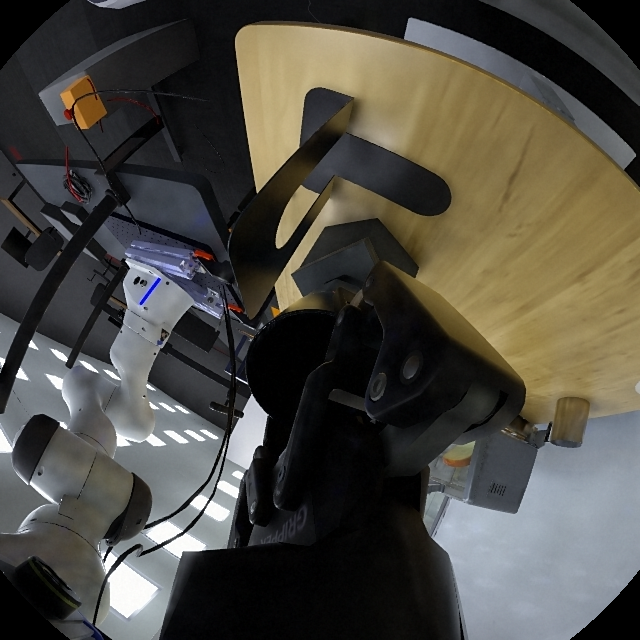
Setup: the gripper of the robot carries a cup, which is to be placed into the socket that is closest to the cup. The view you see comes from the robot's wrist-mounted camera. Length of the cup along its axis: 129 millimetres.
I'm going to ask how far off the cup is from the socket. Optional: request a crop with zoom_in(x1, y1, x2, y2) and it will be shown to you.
zoom_in(220, 220, 400, 400)
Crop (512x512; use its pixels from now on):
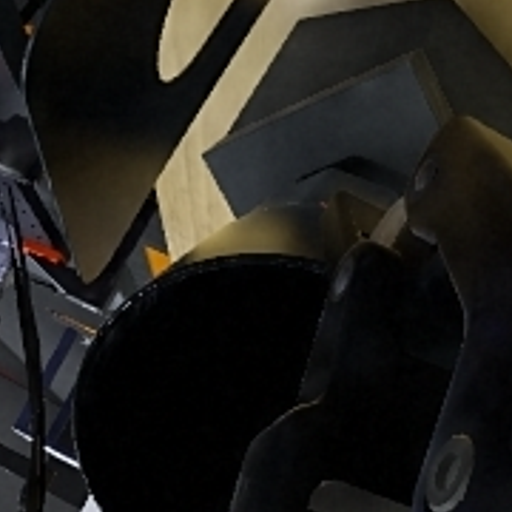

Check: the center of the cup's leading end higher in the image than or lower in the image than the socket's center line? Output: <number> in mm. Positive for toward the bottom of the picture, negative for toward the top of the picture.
-1

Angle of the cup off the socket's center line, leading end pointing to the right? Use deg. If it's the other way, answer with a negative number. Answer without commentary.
-10

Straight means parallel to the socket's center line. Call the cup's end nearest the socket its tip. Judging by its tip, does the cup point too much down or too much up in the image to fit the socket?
down

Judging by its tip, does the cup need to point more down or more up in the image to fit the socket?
up
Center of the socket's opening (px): (361, 236)
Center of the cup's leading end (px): (336, 251)
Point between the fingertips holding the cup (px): (273, 369)
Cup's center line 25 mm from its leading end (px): (329, 275)
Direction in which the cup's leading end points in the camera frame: [0.15, -0.33, 0.93]
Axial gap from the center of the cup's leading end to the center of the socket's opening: 16 mm
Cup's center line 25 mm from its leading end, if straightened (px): (314, 285)
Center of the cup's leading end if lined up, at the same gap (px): (349, 256)
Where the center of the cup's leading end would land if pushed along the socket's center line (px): (349, 231)
